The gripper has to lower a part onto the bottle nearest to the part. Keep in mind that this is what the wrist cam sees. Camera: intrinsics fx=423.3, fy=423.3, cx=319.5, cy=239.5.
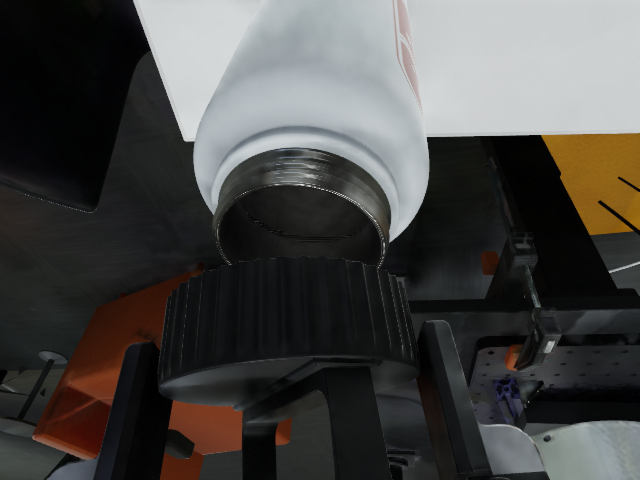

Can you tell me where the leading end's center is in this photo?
x=288, y=305
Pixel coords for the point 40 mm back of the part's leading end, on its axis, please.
x=295, y=457
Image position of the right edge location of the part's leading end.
x=400, y=302
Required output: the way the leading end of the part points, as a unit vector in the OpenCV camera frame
[-0.07, -0.88, 0.47]
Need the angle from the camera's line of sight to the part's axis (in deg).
70°
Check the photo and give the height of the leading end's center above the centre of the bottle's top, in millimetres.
22.9 mm
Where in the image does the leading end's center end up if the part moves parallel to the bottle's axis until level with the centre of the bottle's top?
x=297, y=248
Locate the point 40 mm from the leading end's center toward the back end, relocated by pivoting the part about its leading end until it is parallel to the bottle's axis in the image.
x=266, y=450
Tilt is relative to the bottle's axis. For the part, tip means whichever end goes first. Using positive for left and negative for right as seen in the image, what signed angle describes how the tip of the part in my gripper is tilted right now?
11°
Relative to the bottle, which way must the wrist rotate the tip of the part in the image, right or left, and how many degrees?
Right, 11 degrees
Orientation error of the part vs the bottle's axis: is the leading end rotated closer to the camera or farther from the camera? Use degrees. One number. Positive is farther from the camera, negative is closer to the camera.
-13
